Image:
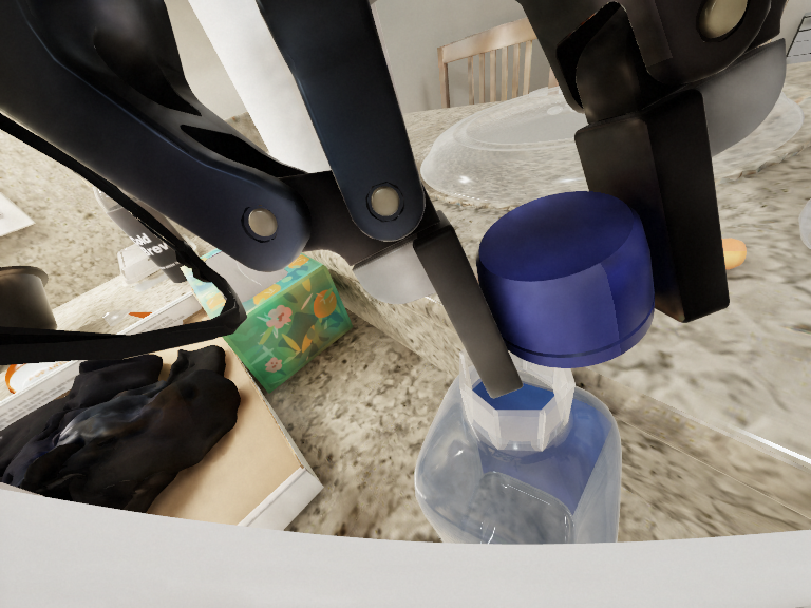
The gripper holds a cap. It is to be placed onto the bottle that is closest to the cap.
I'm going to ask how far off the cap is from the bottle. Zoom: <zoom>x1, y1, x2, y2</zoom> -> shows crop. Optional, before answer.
<zoom>340, 200, 680, 540</zoom>
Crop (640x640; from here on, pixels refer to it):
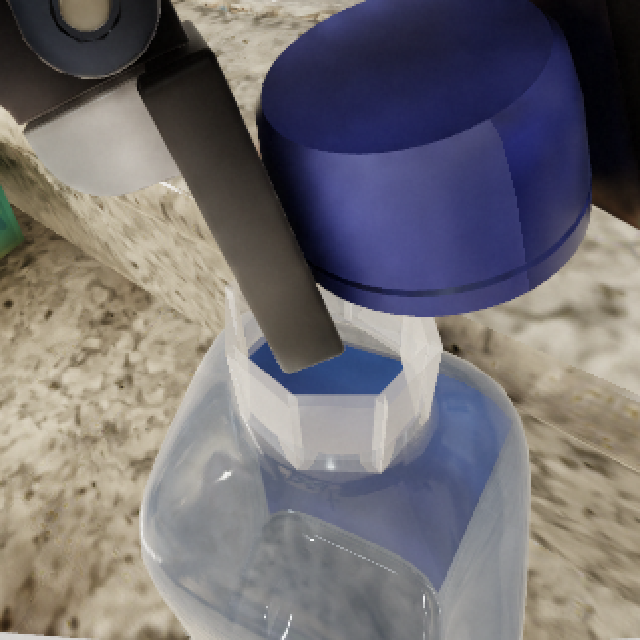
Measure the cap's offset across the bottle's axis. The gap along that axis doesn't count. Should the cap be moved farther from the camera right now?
No
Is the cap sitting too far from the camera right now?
Yes
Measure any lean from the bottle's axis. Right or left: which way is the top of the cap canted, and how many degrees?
Left, 11 degrees
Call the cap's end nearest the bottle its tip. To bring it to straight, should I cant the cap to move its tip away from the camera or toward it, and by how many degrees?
Tip toward the camera, 5°
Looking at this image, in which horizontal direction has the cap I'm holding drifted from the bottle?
To the right.
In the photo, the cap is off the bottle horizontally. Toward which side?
The right side
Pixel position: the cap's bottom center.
(418, 205)
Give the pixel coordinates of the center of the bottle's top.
(323, 313)
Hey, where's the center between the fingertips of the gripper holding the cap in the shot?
(443, 255)
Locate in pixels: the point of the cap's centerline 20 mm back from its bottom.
(391, 74)
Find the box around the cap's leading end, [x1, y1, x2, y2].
[286, 116, 589, 321]
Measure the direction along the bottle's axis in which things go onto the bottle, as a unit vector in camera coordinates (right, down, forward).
[0.25, 0.73, 0.64]
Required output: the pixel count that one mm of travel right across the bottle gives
8.6
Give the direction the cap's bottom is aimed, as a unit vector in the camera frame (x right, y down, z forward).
[0.46, 0.66, 0.60]
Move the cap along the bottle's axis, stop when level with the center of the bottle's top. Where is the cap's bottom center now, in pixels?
(412, 255)
